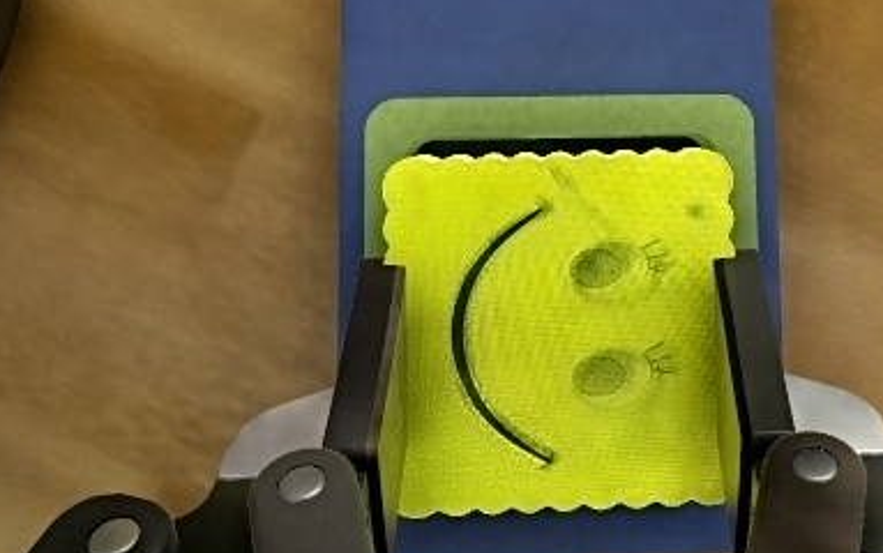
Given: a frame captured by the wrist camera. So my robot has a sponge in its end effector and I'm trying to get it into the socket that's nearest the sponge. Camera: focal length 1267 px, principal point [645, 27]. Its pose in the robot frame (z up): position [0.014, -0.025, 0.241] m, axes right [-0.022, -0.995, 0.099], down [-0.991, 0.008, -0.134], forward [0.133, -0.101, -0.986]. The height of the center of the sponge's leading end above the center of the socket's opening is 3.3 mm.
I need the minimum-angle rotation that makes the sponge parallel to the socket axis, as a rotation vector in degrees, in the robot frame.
[2, 4, 0]
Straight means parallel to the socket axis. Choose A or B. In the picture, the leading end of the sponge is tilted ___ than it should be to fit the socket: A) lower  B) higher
B
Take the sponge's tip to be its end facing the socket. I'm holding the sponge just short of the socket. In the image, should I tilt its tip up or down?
Down
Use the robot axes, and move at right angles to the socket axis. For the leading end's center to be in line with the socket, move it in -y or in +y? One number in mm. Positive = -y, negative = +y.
0.4
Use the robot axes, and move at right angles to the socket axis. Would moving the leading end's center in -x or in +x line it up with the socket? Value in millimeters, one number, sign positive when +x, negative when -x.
2.2
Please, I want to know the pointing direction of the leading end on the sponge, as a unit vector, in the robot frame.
[0.07, -0.04, -1.00]
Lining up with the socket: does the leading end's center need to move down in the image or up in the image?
Up
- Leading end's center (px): [562, 308]
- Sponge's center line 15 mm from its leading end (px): [562, 324]
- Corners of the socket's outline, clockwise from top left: [404, 137], [716, 131], [726, 451], [402, 465]
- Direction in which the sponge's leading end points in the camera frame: [-0.06, 0.07, 1.00]
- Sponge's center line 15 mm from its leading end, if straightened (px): [566, 317]
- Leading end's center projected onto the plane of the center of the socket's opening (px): [562, 307]
